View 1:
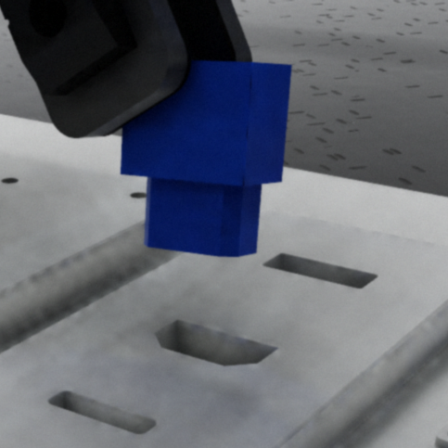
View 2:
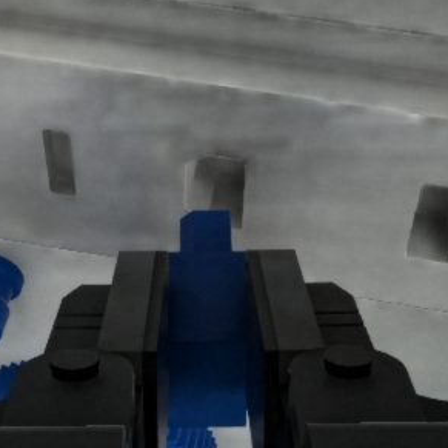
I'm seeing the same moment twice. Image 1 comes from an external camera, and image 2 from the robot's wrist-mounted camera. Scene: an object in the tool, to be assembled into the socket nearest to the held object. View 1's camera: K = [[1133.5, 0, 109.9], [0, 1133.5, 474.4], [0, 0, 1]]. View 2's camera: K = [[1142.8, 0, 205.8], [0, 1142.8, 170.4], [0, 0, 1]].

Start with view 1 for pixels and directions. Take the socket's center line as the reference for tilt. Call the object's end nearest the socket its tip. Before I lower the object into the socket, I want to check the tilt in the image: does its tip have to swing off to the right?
Yes
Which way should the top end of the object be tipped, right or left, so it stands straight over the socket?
It should be tipped left.
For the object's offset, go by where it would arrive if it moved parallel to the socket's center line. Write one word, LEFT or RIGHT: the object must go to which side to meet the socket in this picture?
RIGHT
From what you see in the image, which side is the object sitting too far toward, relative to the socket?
The left
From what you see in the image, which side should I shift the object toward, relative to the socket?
The right
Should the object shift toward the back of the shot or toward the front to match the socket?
Toward the front
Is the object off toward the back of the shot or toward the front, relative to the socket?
Toward the back
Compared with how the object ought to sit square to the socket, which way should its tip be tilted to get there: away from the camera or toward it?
Away from the camera
